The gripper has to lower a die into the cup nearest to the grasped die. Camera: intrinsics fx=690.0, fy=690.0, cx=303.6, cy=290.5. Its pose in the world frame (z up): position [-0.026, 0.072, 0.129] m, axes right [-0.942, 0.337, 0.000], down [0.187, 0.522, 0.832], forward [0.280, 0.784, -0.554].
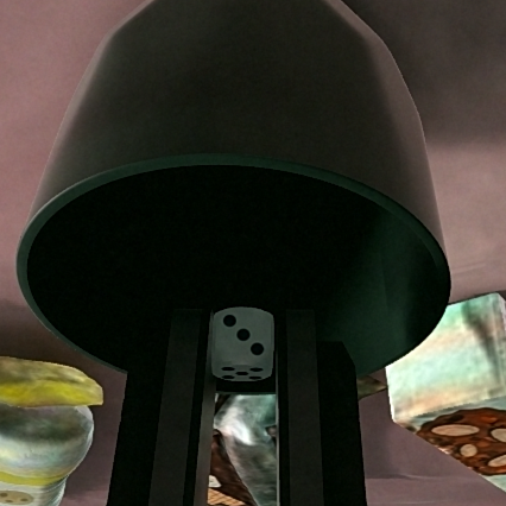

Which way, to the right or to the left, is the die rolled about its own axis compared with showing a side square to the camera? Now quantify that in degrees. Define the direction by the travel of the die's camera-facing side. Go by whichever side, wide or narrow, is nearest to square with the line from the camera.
0 deg

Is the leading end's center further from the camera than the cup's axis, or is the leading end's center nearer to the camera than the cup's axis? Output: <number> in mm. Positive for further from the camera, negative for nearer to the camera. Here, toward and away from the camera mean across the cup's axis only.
+0.9

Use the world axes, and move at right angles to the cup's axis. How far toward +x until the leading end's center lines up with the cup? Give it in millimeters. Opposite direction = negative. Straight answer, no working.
+0.7

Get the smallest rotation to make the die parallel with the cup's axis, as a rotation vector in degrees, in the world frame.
[10, -3, 0]

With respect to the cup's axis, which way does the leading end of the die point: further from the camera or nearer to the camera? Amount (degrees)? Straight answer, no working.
Nearer, 10 deg

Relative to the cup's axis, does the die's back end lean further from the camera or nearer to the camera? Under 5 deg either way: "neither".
Further

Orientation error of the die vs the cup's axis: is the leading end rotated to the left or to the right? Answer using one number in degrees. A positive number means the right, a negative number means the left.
-2

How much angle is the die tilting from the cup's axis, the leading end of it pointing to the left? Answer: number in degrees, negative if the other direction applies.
+2

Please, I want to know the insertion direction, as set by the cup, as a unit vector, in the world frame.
[0.00, 0.00, -1.00]

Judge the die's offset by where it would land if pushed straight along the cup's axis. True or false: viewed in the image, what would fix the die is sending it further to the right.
False
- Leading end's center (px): x=243, y=317
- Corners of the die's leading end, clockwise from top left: x=213, y=305, x=274, y=307, x=271, y=328, x=214, y=326
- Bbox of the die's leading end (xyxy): [213, 305, 274, 328]
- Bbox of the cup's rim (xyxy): [27, 164, 438, 392]
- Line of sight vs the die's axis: 69 deg
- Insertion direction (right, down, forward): [0.00, -0.83, 0.55]
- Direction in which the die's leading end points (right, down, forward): [-0.01, -0.92, 0.40]
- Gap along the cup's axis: 1.8 mm
